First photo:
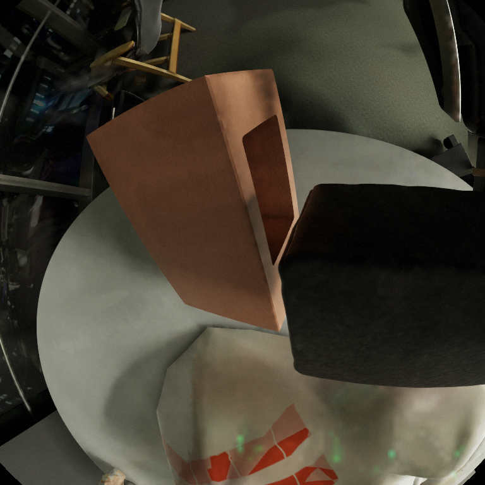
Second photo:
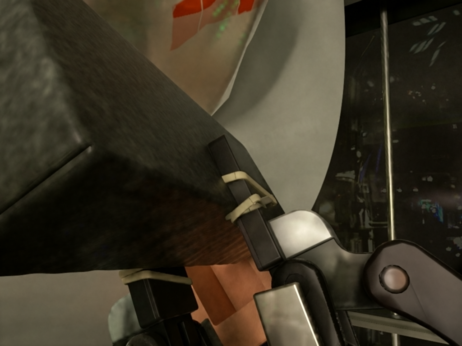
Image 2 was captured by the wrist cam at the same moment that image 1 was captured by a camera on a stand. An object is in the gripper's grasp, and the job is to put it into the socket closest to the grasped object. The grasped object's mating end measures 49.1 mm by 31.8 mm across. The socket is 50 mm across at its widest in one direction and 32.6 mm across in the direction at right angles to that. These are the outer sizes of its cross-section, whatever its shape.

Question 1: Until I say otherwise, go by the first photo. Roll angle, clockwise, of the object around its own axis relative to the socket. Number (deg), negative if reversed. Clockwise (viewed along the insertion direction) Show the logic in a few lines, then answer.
Across its leading end, its midline runs from [285, 335] to [313, 252]
Matched to the socket, that would run from [286, 338] to [312, 249]
So it's rolled about 6° clockwise
=> 6
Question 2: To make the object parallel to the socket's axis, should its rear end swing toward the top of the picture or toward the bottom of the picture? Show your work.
Leading end at [302, 287]
50 mm back along its center line: [471, 299]
If it were straight, that would be at [469, 307]
The difference has a component of 8.4 px toward the top of the picture
At about 3.69 px/mm, that's 8.4 / 3.69 = 2.3 mm
Its rear end leans asin(2.3 / 50) = 3° that way, so its leading end points toward the bottom of the picture
=> Down
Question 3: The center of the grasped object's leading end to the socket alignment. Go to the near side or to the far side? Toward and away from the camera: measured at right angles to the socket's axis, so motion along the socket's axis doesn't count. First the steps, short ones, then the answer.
The first photo: leading end at [302, 287], socket at [276, 188]
The second photo: leading end at [241, 203], socket at [214, 265]
Let g be the gap along the axis, d the offset away from the first photo's camera, and s the offset downward in the first photo
s ≈ 30.4 mm
In the first photo it looks 7.8 mm out along the axis: 0.94 g + 0.34 d - 0.07 s = 7.8
In the second photo it looks -10.6 mm out along the axis: 0.4 g + 0.92 d - 0.04 s = -10.6
Solving: g = 16.9 mm, d = -17.6 mm
=> Far side
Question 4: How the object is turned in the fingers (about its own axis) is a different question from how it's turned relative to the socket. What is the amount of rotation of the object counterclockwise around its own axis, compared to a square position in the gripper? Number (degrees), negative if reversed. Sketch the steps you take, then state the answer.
Across its leading end, its midline runs from [285, 335] to [313, 252]
Square in the fingers, that would run from [285, 333] to [313, 255]
So it's rolled about 4° counterclockwise
=> 4
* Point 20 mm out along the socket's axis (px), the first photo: [330, 190]
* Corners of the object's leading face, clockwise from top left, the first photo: [306, 186], [315, 298], [292, 371], [271, 262]
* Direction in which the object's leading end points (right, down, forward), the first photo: [-0.88, -0.05, 0.47]
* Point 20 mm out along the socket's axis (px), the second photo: [197, 264]
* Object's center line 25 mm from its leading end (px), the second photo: [221, 194]
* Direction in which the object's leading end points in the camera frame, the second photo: [0.36, 0.22, 0.91]
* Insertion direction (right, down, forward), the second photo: [0.35, 0.27, 0.90]
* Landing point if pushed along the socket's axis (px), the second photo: [251, 209]
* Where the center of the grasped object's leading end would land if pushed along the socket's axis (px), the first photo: [248, 278]
